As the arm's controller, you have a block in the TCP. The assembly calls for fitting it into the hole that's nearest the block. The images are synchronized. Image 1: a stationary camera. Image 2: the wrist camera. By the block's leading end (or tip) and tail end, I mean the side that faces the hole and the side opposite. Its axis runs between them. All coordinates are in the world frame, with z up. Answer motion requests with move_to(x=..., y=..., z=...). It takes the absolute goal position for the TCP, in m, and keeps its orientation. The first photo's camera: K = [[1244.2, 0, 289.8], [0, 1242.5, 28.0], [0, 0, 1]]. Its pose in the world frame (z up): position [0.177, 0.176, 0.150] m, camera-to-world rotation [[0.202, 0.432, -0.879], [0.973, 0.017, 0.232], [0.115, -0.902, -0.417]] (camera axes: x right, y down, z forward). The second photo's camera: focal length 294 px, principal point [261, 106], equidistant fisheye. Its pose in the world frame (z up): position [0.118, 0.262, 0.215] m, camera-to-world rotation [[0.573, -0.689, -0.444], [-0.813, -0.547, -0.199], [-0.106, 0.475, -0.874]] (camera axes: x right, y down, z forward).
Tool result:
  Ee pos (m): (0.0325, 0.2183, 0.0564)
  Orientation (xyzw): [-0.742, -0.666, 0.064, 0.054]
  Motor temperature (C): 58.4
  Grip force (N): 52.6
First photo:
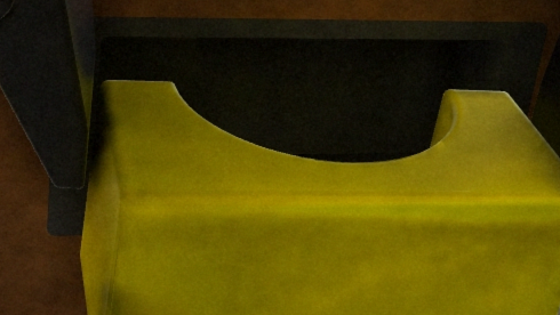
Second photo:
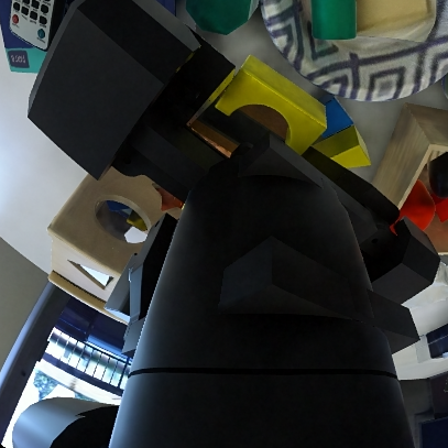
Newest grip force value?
52.6 N
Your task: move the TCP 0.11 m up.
move_to(x=0.0325, y=0.2183, z=0.1664)
